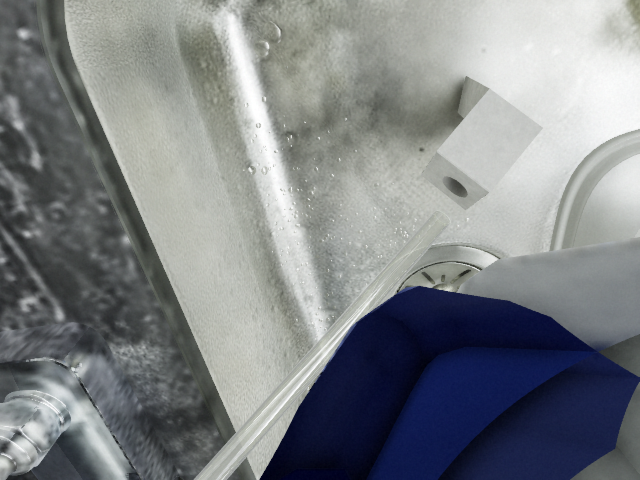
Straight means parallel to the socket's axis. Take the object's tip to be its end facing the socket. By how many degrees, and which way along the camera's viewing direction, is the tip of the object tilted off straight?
9° away from the camera

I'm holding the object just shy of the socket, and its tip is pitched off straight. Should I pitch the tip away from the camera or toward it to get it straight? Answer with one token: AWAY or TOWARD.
TOWARD

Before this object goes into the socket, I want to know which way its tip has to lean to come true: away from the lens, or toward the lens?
Toward the lens

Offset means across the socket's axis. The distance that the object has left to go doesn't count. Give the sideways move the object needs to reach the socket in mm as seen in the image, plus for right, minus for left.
-5.0 mm

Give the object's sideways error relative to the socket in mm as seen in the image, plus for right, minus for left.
+5.0 mm
